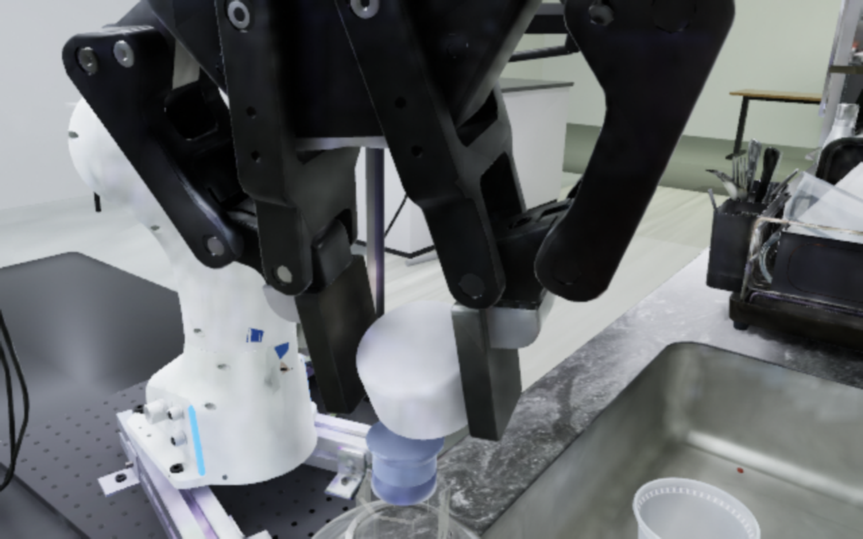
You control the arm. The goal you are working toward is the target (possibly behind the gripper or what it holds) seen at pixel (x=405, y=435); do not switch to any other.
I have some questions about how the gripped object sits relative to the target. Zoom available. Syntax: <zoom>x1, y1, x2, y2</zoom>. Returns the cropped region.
<zoom>350, 260, 610, 520</zoom>
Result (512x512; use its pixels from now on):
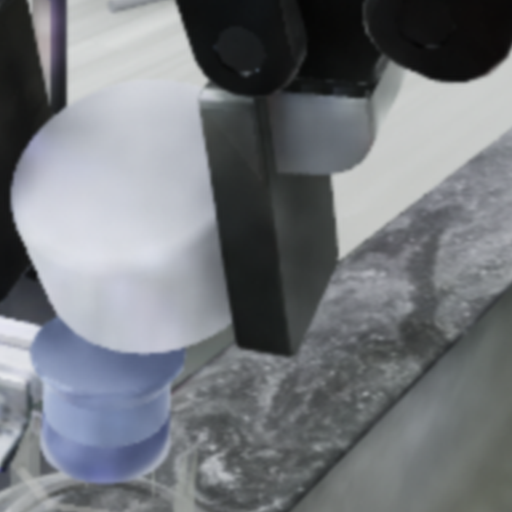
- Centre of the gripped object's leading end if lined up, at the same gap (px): [108, 269]
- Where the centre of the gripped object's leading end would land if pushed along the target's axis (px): [158, 325]
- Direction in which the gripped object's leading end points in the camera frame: [0.22, 0.72, 0.66]
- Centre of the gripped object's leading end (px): [160, 250]
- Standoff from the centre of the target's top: 12 mm
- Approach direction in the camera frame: [-0.02, 0.94, 0.33]
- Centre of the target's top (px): [107, 346]
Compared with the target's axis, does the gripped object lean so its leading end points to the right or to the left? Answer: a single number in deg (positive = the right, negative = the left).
14.2
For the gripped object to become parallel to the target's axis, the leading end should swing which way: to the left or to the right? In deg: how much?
Left, 14.2 deg
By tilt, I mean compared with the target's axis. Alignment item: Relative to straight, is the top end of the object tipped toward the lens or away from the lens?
The top end is tipped 23.0° toward the lens.
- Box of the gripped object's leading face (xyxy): [45, 158, 278, 354]
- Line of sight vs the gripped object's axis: 39.1 deg
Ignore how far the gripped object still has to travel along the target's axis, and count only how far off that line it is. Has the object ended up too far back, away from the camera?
Yes
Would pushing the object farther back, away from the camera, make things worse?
Yes
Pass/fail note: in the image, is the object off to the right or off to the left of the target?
Off to the right
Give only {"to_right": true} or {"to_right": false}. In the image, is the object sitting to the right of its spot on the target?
{"to_right": true}
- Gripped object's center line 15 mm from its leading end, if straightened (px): [163, 148]
